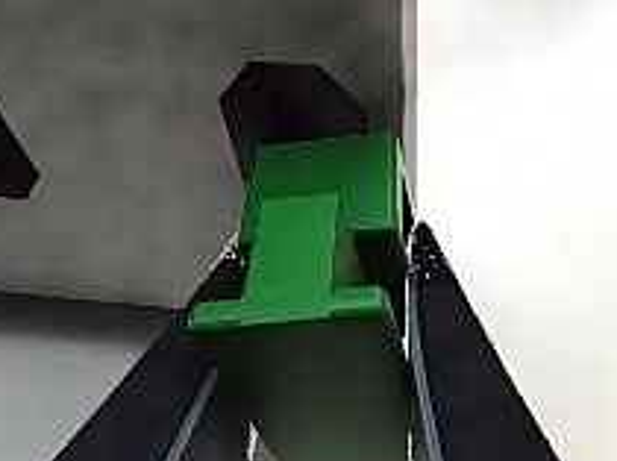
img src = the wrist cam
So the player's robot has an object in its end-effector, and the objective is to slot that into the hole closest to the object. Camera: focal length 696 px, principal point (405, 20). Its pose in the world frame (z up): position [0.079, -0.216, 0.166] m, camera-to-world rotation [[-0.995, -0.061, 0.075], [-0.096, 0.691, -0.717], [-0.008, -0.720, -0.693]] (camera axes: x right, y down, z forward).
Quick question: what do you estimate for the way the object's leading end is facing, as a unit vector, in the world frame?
[0.11, -0.99, -0.10]
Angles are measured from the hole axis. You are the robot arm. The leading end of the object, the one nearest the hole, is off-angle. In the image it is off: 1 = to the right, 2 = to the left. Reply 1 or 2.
2
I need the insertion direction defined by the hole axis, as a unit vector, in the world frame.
[0.00, -1.00, 0.00]
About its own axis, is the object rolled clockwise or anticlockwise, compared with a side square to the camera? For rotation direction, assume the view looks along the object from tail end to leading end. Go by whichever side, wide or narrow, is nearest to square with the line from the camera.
Anticlockwise
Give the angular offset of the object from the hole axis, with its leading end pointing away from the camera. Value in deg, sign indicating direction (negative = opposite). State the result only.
7
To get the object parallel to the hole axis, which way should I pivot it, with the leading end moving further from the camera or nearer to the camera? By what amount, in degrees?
7° nearer
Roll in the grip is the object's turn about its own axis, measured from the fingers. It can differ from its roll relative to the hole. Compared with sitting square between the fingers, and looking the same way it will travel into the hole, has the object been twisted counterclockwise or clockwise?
counterclockwise
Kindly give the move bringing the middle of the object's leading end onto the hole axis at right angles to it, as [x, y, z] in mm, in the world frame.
[8.1, 0.0, 0.4]
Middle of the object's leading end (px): (342, 191)
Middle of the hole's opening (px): (301, 154)
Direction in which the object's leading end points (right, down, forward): [-0.02, -0.62, 0.79]
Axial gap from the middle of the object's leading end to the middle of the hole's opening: 6.3 mm
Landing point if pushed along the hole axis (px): (348, 159)
